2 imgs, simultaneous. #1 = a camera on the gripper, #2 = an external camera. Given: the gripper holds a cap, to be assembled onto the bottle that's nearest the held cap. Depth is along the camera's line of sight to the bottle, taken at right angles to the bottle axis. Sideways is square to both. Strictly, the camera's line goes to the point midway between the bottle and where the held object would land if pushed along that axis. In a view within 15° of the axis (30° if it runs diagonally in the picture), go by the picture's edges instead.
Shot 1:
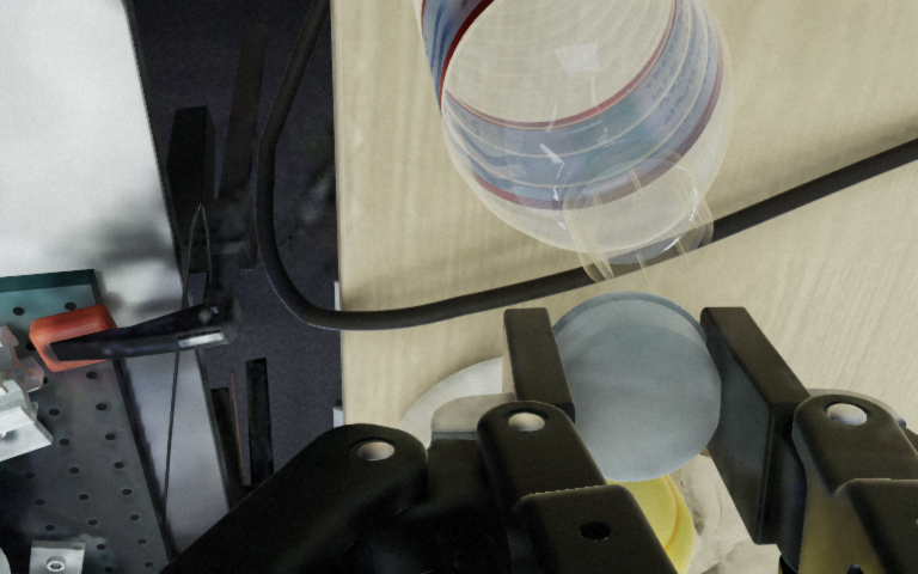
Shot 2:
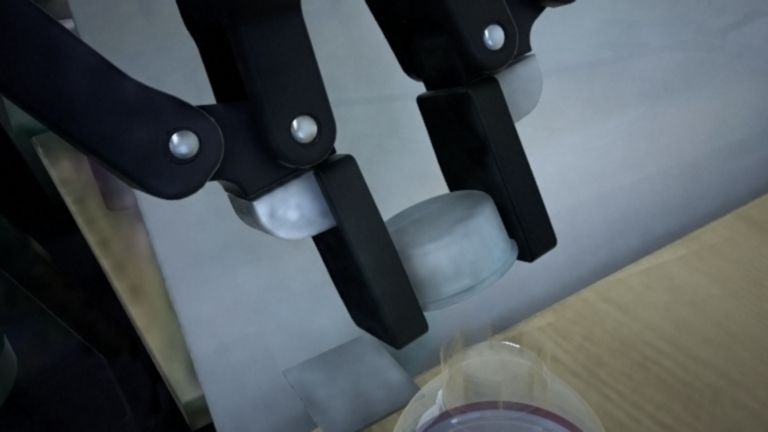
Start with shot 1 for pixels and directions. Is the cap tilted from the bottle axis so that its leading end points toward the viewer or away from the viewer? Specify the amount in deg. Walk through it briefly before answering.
Leading end at x=623, y=373
10 mm back along its center line: x=634, y=402
If it were straight, that would be at x=639, y=419
The difference has a component of 14.9 px toward the viewer
At about 4.08 px/mm, that's 14.9 / 4.08 = 3.7 mm
Its back end leans asin(3.7 / 10) = 22° that way, so its leading end points away from the viewer
Answer: 22 degrees away
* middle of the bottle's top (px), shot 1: x=647, y=242
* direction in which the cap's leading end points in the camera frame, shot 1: [-0.02, -0.37, 0.93]
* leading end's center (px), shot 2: x=448, y=273
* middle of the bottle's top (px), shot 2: x=494, y=350
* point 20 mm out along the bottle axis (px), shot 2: x=491, y=283
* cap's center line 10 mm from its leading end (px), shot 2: x=430, y=229
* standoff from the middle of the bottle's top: 30.2 mm
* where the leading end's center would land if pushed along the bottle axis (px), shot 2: x=457, y=379
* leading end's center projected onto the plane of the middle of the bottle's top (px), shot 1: x=581, y=255
